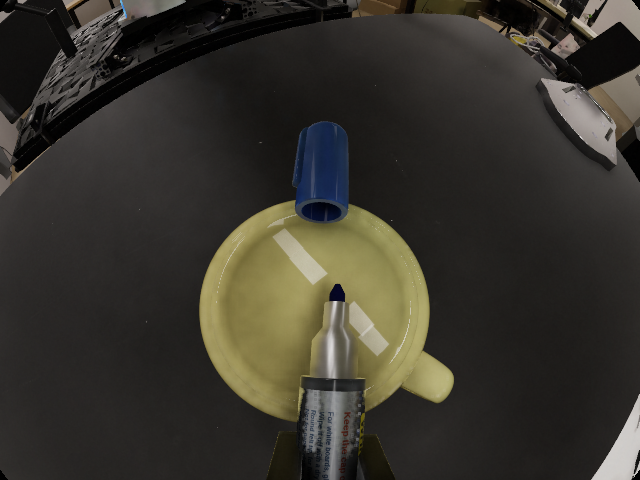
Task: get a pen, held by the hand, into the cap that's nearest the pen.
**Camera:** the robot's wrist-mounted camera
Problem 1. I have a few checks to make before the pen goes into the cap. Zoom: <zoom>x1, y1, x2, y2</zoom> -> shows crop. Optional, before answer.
<zoom>220, 150, 480, 410</zoom>
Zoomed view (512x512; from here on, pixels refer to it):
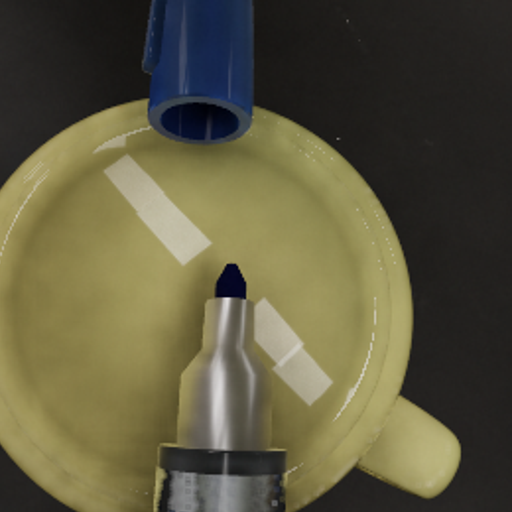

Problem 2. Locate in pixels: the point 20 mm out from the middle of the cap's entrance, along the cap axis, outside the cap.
[192, 239]

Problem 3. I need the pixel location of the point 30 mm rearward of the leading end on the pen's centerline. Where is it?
[222, 466]

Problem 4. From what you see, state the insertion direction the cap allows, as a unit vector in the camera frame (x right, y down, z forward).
[0.05, -0.92, 0.38]

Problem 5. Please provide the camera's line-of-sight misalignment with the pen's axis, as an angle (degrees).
72.1 degrees

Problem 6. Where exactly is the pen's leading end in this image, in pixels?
[231, 262]

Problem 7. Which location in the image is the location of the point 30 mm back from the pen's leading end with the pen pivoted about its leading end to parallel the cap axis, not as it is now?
[222, 464]

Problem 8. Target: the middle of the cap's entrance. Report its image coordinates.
[199, 122]

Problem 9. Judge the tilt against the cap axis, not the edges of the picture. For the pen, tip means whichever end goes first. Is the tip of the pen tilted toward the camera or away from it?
away

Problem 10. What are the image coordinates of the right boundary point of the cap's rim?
[239, 124]

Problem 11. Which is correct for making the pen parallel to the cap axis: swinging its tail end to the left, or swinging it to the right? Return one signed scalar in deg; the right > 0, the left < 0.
0.3

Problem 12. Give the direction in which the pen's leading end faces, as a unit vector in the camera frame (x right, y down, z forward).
[0.06, -0.89, 0.45]

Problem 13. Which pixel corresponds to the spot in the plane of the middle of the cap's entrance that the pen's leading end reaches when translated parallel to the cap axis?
[236, 124]
